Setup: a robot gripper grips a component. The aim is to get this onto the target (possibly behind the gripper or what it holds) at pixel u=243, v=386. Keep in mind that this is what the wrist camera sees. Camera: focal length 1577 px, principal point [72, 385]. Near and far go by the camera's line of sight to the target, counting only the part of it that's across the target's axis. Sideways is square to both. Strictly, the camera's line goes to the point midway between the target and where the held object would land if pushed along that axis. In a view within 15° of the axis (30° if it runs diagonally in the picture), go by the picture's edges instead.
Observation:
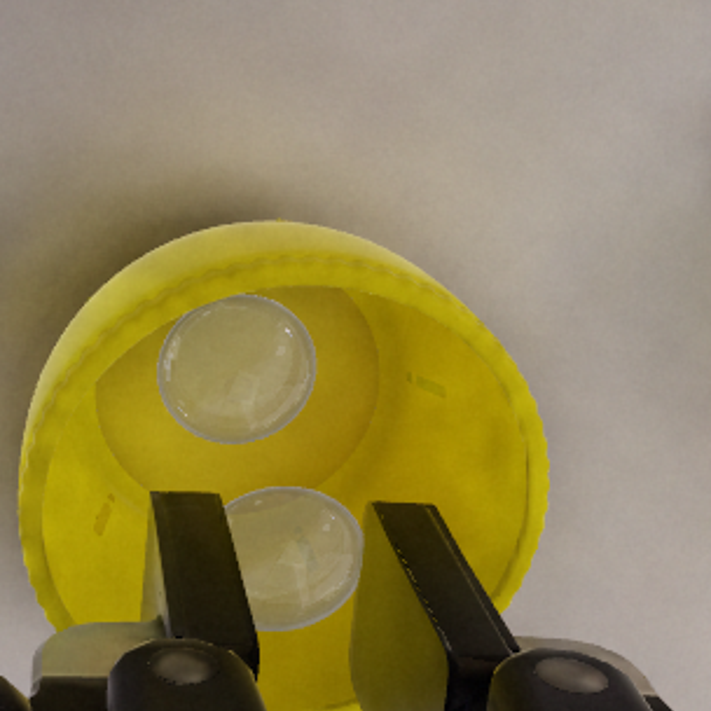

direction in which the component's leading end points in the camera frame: [-0.01, -0.64, 0.77]
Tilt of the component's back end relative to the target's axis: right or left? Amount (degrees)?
left, 8 deg
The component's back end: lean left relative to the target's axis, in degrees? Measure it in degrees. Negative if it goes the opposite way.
8
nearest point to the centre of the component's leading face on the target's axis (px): [278, 474]
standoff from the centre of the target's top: 23.2 mm
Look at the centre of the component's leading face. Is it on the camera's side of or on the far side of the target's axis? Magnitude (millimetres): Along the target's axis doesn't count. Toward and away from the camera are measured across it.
far side, 8.0 mm
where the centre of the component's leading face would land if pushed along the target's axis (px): [241, 448]
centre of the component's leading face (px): [275, 543]
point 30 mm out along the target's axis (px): [290, 504]
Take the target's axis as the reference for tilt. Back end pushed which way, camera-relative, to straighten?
Toward the camera.
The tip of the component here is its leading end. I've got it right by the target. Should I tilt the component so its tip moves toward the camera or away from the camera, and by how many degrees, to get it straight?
Tip away from the camera, 13°
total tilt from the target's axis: 16 deg
